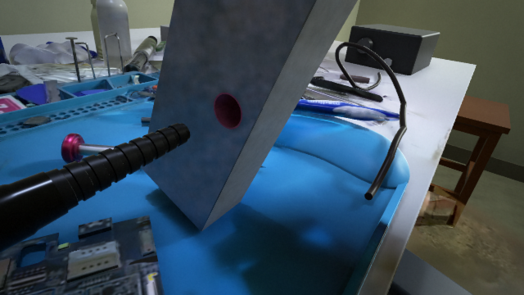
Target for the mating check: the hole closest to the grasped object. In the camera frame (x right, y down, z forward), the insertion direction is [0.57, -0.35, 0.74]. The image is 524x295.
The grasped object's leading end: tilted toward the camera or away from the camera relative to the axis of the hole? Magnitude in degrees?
Toward, 7°
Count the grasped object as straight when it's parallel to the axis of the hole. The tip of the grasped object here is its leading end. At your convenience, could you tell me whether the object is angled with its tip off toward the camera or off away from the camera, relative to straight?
Toward
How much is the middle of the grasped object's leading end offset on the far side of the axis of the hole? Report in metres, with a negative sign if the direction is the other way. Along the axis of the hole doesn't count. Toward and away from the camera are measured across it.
+0.001
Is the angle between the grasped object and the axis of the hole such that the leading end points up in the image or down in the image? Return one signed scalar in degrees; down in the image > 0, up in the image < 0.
-3
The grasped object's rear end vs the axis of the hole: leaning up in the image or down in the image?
Down
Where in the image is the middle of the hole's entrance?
(227,111)
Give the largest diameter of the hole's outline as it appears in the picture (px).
35 px
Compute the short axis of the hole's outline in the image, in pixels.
24 px
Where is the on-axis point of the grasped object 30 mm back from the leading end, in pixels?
(82,179)
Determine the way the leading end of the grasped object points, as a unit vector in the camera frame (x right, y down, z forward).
[0.63, -0.42, 0.65]
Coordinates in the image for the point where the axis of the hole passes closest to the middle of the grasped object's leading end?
(186,127)
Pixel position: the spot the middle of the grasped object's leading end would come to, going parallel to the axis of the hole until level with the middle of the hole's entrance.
(226,114)
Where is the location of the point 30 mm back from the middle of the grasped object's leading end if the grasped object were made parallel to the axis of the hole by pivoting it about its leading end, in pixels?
(83,171)
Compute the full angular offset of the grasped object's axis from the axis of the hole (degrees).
7°
